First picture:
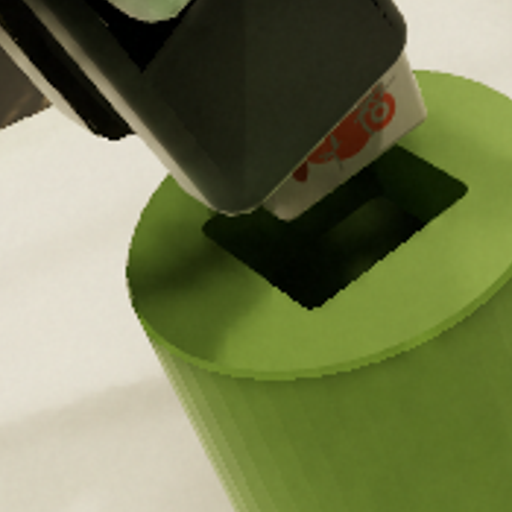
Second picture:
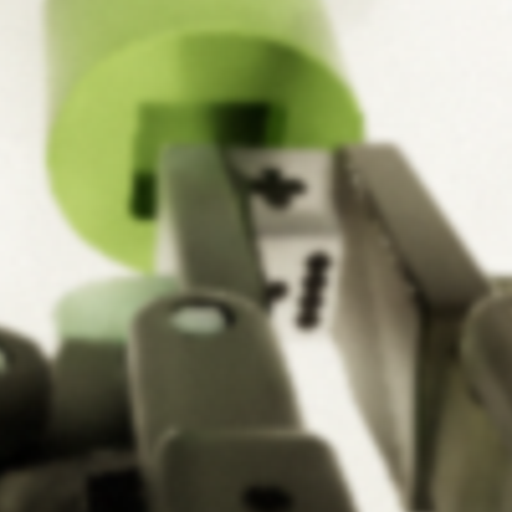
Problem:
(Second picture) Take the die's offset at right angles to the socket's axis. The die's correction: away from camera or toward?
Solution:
Toward the camera.
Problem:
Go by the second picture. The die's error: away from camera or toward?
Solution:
Away from the camera.
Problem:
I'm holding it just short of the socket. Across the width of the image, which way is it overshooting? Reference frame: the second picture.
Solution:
To the right.
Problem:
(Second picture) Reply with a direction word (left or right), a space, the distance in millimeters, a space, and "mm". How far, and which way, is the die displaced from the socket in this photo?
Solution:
right 4.9 mm
